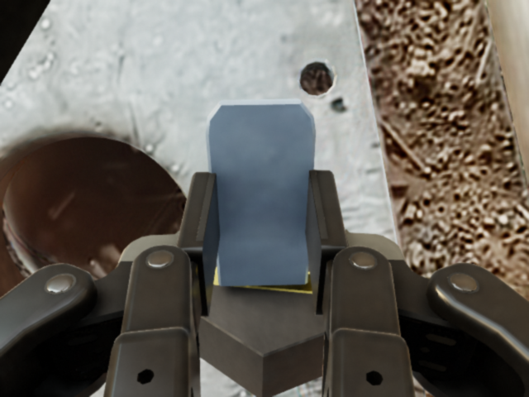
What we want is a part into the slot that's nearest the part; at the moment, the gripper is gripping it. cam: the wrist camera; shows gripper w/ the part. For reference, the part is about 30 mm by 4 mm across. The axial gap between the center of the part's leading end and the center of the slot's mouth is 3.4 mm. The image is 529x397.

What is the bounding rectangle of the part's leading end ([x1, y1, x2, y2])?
[218, 276, 307, 286]
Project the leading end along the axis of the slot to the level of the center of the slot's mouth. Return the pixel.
(262, 288)
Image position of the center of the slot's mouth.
(273, 279)
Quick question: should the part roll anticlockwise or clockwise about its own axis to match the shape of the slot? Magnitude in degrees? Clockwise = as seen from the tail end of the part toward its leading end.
clockwise, 7°
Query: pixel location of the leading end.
(263, 281)
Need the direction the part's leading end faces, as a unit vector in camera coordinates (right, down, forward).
[0.01, 0.85, 0.53]
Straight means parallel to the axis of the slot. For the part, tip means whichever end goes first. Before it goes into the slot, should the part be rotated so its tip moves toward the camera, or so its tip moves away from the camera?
It should be rotated so its tip moves away from the camera.
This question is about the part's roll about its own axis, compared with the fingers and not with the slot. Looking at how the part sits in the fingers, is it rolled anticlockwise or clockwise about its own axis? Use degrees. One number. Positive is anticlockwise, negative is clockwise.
1
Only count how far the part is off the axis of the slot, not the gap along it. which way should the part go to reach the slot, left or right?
right
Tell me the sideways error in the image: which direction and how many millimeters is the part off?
Left, 3.4 mm
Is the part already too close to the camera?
Yes
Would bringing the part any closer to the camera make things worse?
Yes
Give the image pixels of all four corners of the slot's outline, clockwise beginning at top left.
(226, 266), (322, 275), (322, 292), (222, 283)
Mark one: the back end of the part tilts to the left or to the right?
left
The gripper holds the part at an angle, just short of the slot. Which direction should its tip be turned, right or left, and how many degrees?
Left, 2 degrees
